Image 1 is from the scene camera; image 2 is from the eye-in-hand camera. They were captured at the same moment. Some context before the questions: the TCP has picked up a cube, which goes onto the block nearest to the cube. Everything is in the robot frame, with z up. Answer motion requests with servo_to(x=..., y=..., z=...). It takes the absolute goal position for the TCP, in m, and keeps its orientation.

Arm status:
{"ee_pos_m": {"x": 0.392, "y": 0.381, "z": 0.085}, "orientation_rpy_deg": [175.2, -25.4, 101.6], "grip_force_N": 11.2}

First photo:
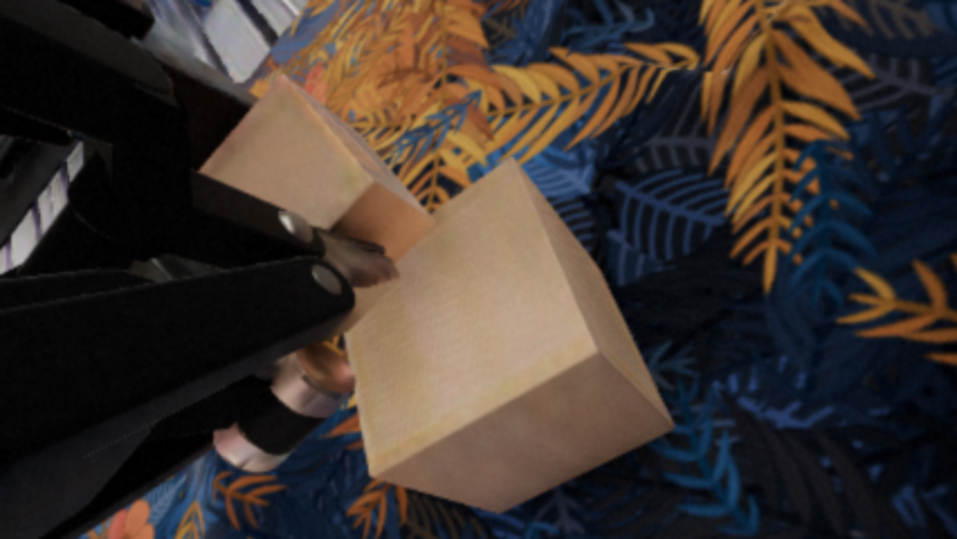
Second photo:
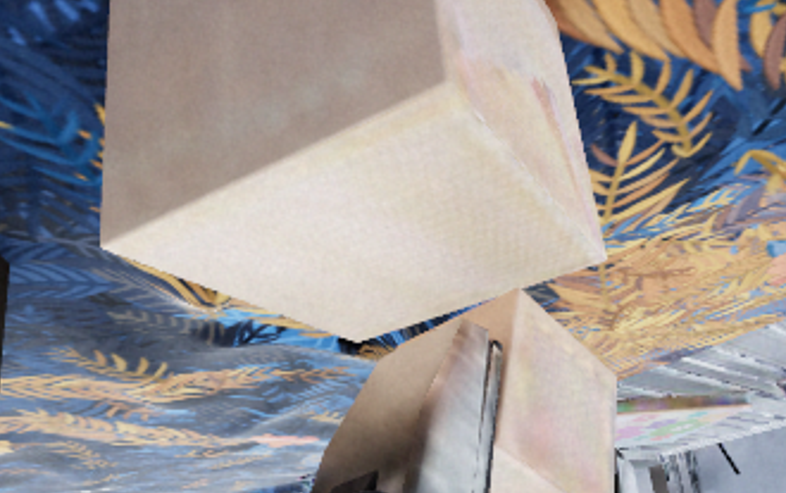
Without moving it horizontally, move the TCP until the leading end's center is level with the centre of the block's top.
servo_to(x=0.392, y=0.381, z=0.070)
